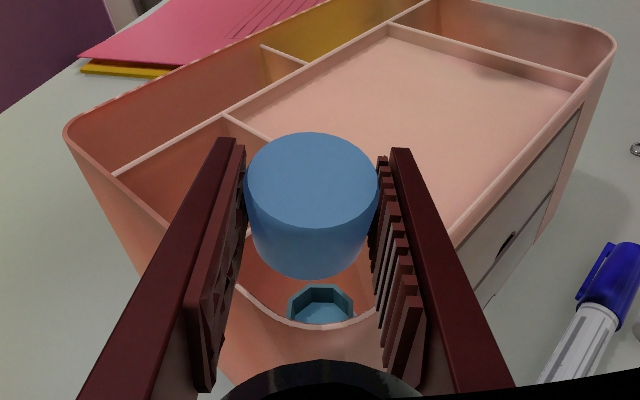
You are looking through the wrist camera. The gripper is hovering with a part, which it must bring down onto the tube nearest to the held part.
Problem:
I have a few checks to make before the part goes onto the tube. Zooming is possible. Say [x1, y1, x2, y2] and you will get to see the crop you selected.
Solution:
[150, 110, 430, 390]
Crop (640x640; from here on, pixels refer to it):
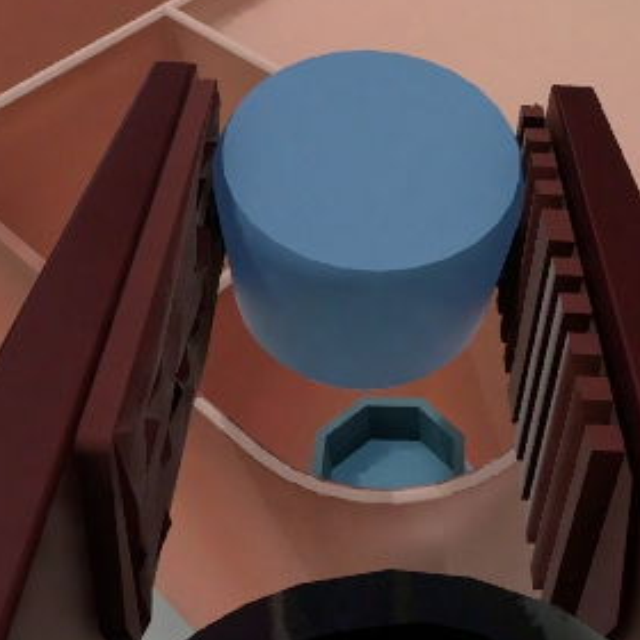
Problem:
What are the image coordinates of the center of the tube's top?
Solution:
(387, 460)
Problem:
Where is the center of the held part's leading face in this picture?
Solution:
(361, 287)
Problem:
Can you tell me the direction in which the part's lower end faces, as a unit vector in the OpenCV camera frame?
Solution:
[-0.06, 0.64, 0.77]
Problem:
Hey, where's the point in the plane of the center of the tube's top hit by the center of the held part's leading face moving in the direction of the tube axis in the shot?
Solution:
(383, 464)
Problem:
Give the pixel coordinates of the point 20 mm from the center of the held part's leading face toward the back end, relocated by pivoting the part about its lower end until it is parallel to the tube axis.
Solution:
(343, 138)
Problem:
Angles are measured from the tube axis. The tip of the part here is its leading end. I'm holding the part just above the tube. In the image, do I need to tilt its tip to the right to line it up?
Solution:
Yes
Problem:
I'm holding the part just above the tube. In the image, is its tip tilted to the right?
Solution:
No
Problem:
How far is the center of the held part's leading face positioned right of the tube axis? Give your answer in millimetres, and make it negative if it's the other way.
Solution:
-0.6
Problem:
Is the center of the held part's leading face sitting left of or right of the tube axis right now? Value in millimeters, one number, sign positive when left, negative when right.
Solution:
0.6
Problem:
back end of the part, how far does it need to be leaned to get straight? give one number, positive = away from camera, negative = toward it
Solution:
+8°
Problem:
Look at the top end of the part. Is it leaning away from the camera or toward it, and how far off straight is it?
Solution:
Toward the camera, 8 degrees
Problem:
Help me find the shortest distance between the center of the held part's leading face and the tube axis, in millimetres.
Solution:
0.8 mm
